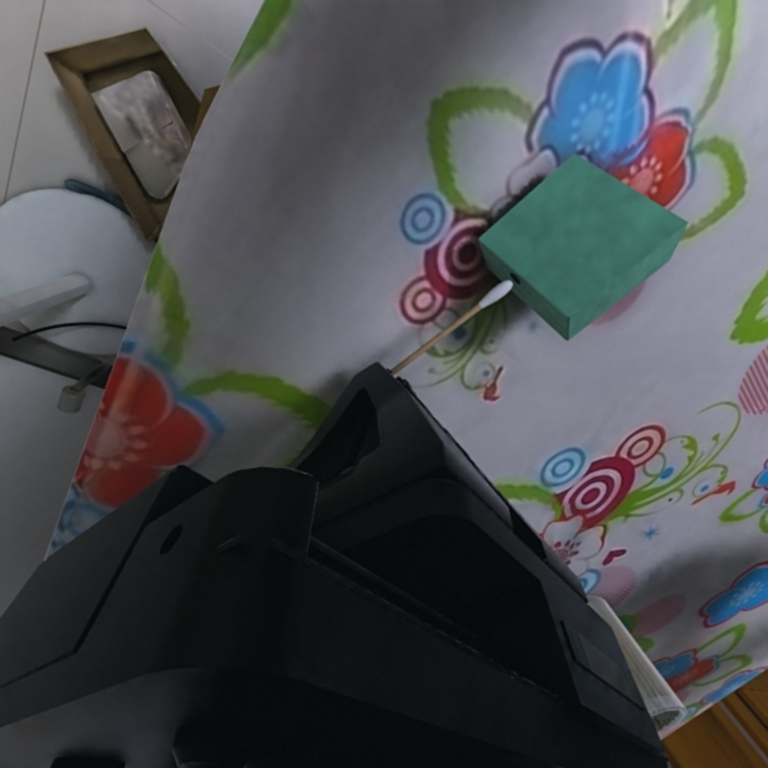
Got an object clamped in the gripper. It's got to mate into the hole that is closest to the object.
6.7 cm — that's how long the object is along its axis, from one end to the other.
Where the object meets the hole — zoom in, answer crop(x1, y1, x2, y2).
crop(420, 240, 560, 380)
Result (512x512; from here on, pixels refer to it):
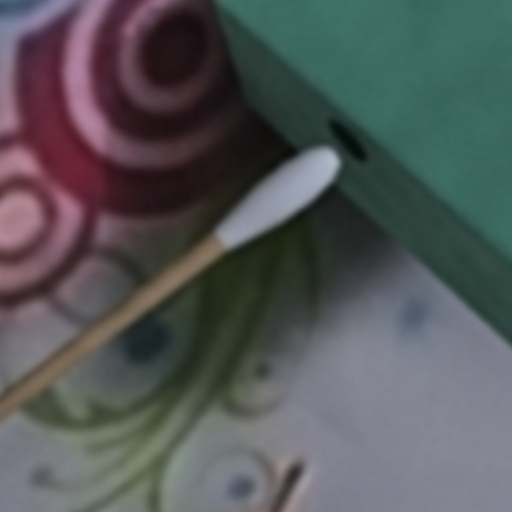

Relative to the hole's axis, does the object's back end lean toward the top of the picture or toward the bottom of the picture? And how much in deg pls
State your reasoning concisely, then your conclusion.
Leading end at [336, 153]
30 mm back along its center line: [56, 364]
If it were straight, that would be at [67, 380]
The difference has a component of 19.8 px toward the top of the picture
At about 10.96 px/mm, that's 19.8 / 10.96 = 1.8 mm
Its back end leans asin(1.8 / 30) = 3° that way, so its leading end points toward the bottom of the picture
So: 3 degrees up

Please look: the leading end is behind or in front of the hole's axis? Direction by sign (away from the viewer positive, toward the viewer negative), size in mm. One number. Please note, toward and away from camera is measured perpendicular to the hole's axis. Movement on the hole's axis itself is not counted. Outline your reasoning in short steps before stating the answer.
Leading end at [336, 153], hole at [347, 140]
Gap along the axis ≈ 2.8 mm
Pushed straight in, it lands at [362, 130]
Its miss has a component of 17.6 px toward the viewer
Scale that way ≈ 3.13 px/mm
Offset = 17.6 / 3.13 = 5.6 mm
So: -5.6
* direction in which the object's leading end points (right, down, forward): [0.78, -0.58, -0.24]
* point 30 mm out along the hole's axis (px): [89, 359]
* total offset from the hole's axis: 5.6 mm
